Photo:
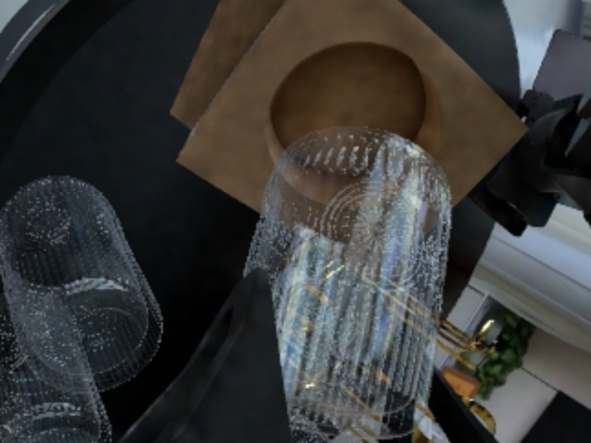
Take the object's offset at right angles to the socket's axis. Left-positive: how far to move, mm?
-7 mm

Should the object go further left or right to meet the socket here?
right

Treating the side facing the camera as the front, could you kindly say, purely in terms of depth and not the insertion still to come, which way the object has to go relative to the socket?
Toward the front

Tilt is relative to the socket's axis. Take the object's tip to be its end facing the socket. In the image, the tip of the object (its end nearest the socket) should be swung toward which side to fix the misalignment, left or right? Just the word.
left

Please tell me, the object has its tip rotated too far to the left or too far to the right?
Too far to the right.

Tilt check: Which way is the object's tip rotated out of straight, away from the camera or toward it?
The tip is rotated 11.7° toward the camera.

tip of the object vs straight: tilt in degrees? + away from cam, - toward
-11.7°

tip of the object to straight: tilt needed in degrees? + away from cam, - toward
+11.7°
